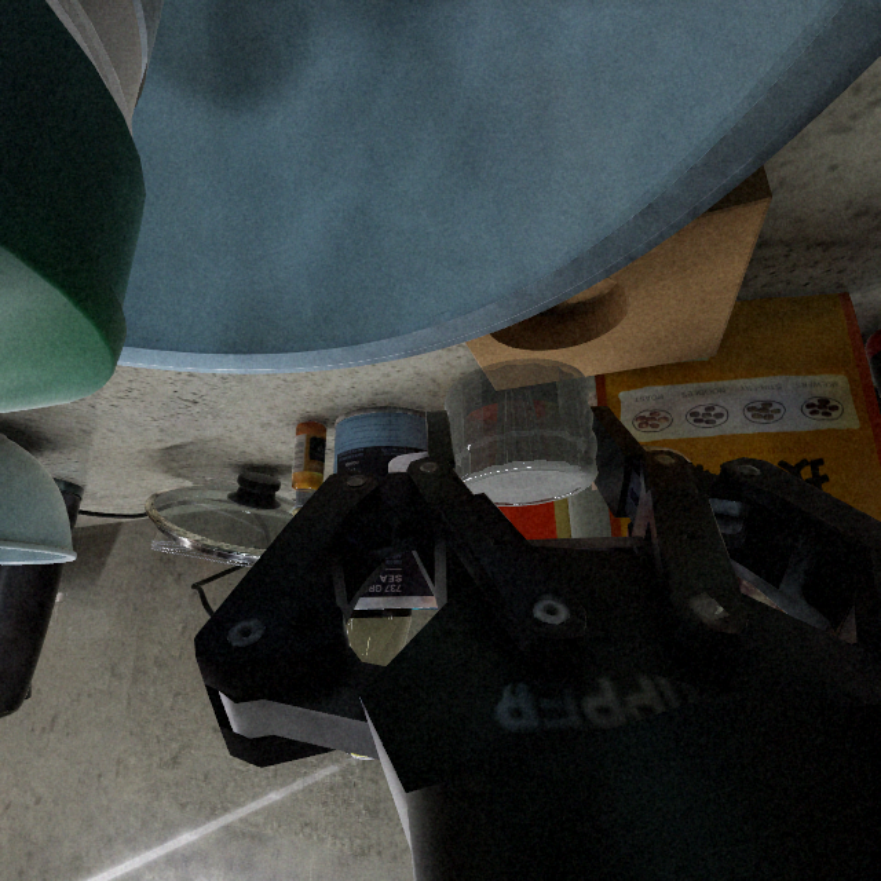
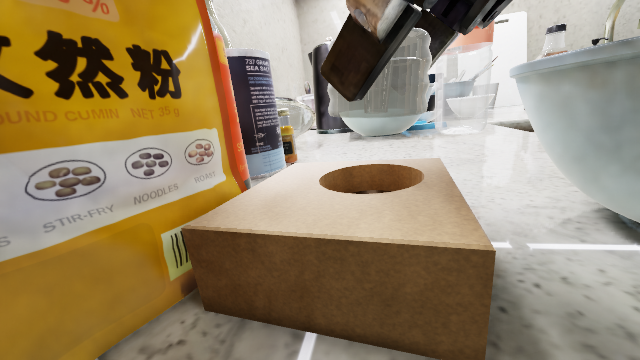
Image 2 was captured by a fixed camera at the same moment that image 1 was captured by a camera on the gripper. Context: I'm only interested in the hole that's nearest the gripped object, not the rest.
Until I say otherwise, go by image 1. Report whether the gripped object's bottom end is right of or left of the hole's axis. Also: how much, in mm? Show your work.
Leading end at (514, 395), hole at (555, 317)
Gap along the axis ≈ 29.4 mm
Pushed straight in, it lands at (509, 322)
Its miss has a component of 46.0 px left
Scale that way ≈ 2.76 px/mm
Offset = 46.0 / 2.76 = 16.7 mm
Answer: left, 16.7 mm
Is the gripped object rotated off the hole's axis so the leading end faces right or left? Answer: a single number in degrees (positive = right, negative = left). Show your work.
Leading end at (514, 395)
30 mm back along its center line: (523, 475)
If it were straight, that would be at (520, 477)
The difference has a component of 3.1 px right
At about 3.03 px/mm, that's 3.1 / 3.03 = 1.0 mm
Its rear end leans asin(1.0 / 30) = 2° that way, so its leading end points left
Answer: -2
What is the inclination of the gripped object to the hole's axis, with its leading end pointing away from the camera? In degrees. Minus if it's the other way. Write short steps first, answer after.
Leading end at (514, 395)
30 mm back along its center line: (523, 475)
If it were straight, that would be at (520, 477)
The difference has a component of 1.6 px toward the camera
At about 0.72 px/mm, that's 1.6 / 0.72 = 2.2 mm
Its rear end leans asin(2.2 / 30) = 4° that way, so its leading end points away from the camera
Answer: 4
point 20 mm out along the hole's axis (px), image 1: (560, 366)
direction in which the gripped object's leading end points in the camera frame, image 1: [-0.03, -0.92, 0.39]
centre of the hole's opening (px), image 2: (369, 176)
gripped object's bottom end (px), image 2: (375, 113)
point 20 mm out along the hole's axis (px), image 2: (367, 135)
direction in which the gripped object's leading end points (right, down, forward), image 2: [0.05, 0.94, 0.33]
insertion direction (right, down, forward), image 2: [0.11, 0.96, 0.27]
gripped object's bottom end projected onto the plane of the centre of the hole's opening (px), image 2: (377, 167)
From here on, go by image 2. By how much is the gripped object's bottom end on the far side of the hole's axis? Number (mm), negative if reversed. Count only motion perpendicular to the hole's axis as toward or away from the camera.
16.1
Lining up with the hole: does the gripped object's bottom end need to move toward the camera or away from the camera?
toward
